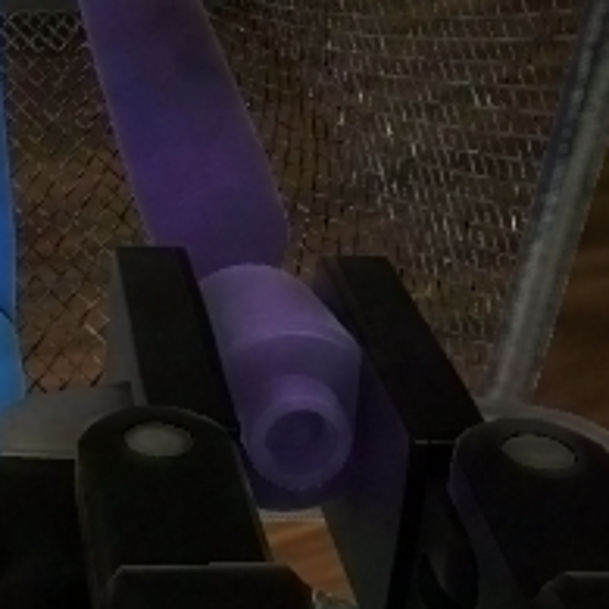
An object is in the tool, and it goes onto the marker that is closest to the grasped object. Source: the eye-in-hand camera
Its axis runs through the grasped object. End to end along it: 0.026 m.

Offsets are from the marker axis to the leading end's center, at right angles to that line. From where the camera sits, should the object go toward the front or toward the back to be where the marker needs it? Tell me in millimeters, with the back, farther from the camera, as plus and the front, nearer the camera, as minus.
+9.1 mm
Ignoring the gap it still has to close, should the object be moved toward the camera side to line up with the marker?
No
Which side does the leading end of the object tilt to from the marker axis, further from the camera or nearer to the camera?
Further
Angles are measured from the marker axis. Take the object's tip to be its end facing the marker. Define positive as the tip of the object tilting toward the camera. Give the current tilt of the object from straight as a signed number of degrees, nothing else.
-17
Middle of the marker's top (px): (223, 241)
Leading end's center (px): (245, 336)
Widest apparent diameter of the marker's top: 136 px
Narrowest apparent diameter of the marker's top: 107 px
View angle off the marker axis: 37°
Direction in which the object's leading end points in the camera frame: [-0.01, -0.30, 0.95]
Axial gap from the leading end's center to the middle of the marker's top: 28.5 mm
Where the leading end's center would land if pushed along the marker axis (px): (198, 181)
